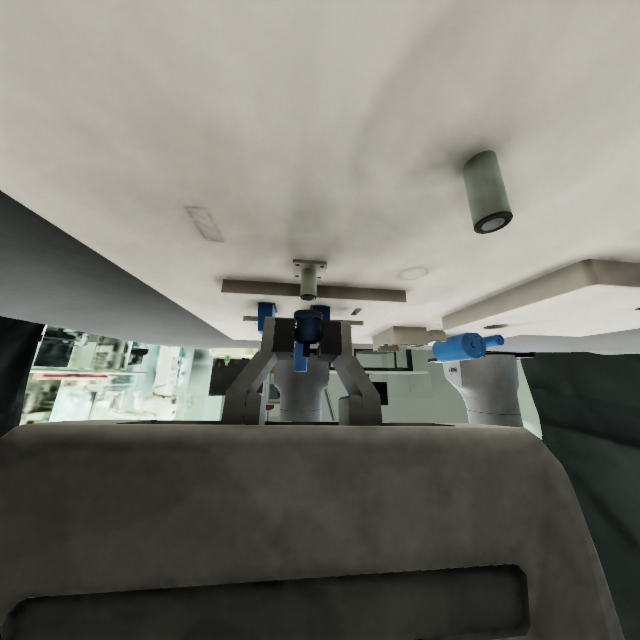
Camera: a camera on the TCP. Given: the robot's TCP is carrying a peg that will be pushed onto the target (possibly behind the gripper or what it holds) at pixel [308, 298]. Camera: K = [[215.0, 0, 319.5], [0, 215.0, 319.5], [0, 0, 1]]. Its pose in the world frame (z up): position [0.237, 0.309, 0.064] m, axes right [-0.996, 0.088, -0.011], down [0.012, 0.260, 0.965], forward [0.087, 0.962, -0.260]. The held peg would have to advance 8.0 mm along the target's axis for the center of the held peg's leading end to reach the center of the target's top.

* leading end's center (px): (308, 313)
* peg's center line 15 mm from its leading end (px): (306, 342)
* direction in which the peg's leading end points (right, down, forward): [0.04, -0.97, 0.23]
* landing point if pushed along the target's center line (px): (308, 298)
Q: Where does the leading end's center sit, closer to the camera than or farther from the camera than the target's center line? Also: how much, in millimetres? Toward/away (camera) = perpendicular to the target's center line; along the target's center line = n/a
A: 0.6 mm farther
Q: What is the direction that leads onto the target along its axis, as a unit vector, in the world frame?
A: [0.00, 0.00, -1.00]
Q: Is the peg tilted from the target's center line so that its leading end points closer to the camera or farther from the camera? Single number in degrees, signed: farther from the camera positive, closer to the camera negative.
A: -2
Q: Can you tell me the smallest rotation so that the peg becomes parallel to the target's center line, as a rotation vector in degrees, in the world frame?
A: [1, -2, 0]
